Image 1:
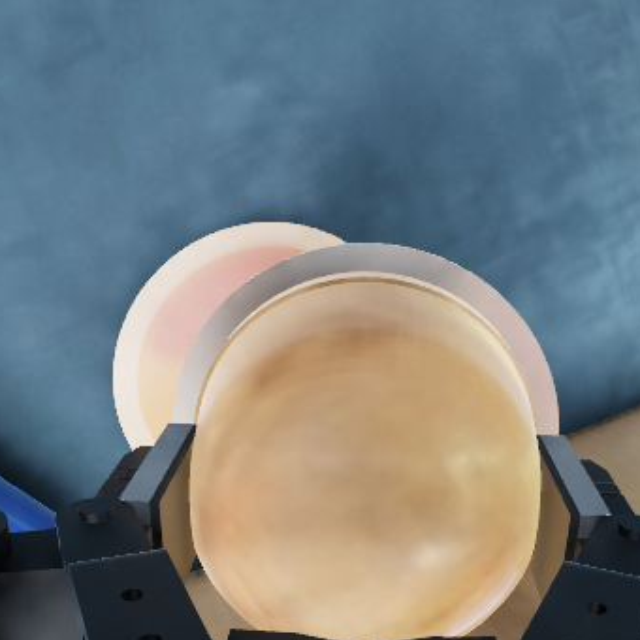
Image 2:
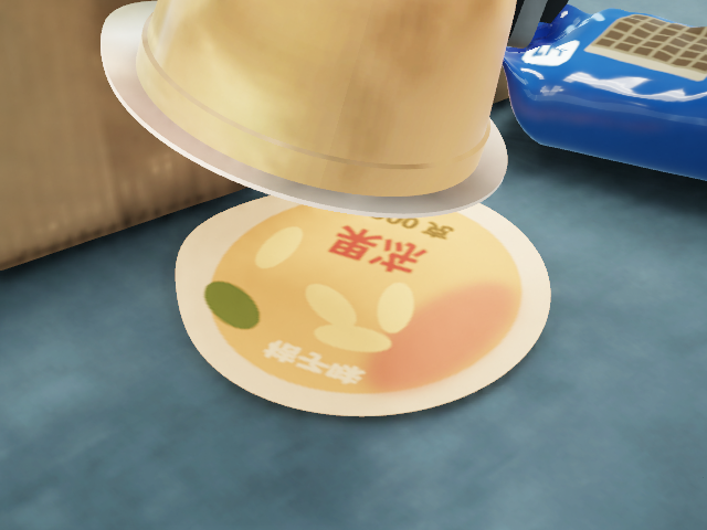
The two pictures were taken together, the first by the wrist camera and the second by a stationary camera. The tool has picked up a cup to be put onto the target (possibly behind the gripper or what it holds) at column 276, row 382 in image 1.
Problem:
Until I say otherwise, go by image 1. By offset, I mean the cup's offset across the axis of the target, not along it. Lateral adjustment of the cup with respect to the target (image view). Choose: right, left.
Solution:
Left

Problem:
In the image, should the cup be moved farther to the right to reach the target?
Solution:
No

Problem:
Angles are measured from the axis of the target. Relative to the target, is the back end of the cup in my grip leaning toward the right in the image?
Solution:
No

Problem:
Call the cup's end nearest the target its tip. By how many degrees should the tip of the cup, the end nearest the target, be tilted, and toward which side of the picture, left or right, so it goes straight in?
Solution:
19° to the left

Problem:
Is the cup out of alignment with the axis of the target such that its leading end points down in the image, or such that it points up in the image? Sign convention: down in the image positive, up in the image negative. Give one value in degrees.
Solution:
-1

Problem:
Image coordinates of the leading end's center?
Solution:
x=374, y=445

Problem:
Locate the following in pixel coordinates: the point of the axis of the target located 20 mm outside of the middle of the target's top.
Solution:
x=292, y=403

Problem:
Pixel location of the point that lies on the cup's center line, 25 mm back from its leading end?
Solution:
x=374, y=493

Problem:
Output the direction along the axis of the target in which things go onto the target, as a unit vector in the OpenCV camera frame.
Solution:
[-0.34, -0.24, 0.91]

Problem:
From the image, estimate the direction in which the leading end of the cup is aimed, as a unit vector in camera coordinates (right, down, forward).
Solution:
[-0.01, -0.26, 0.96]

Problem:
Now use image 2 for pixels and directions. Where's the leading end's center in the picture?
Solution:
x=300, y=98

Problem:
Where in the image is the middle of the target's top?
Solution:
x=355, y=283

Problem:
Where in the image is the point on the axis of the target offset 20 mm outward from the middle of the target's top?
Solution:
x=353, y=215

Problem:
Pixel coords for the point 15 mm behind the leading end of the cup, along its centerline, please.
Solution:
x=319, y=35

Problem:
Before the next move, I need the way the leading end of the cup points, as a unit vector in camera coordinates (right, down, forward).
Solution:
[-0.28, 0.81, 0.51]

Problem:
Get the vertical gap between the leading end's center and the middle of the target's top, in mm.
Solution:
53.5 mm

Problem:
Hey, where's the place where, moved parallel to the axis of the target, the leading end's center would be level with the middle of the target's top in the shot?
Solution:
x=311, y=291

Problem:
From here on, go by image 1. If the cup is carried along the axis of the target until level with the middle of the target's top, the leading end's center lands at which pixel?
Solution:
x=312, y=379

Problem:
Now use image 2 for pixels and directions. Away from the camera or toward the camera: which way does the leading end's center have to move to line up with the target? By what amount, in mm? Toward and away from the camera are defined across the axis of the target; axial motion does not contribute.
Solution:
away, 2.5 mm

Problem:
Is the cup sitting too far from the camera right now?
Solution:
No

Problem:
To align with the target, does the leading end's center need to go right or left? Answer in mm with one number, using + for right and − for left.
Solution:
+10.5

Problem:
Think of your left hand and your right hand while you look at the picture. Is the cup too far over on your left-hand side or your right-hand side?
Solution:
It's too far over on the left-hand side.
